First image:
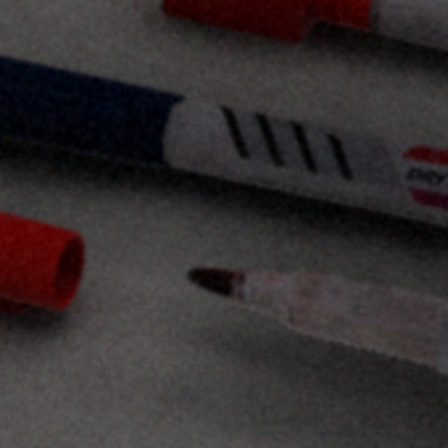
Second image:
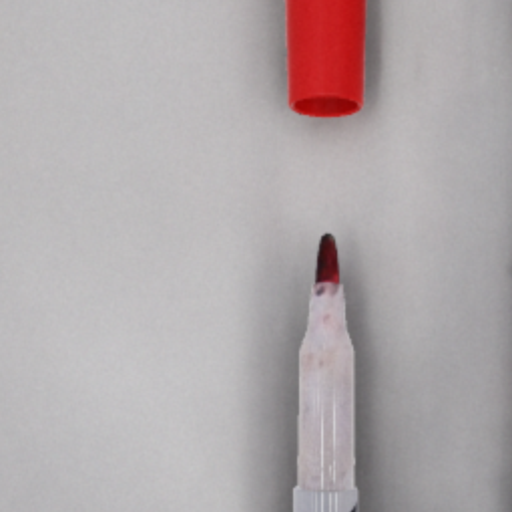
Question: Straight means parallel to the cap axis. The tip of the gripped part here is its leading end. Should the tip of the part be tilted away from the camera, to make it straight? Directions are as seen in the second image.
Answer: No

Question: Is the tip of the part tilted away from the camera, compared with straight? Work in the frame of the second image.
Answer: Yes

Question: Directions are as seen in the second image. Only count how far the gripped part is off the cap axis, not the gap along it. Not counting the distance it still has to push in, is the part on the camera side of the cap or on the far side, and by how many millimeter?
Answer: On the camera side, 4.3 mm.

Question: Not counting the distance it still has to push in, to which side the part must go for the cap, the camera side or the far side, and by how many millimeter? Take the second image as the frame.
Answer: To the far side, 4.3 mm.

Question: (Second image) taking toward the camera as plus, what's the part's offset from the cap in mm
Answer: +4.3 mm
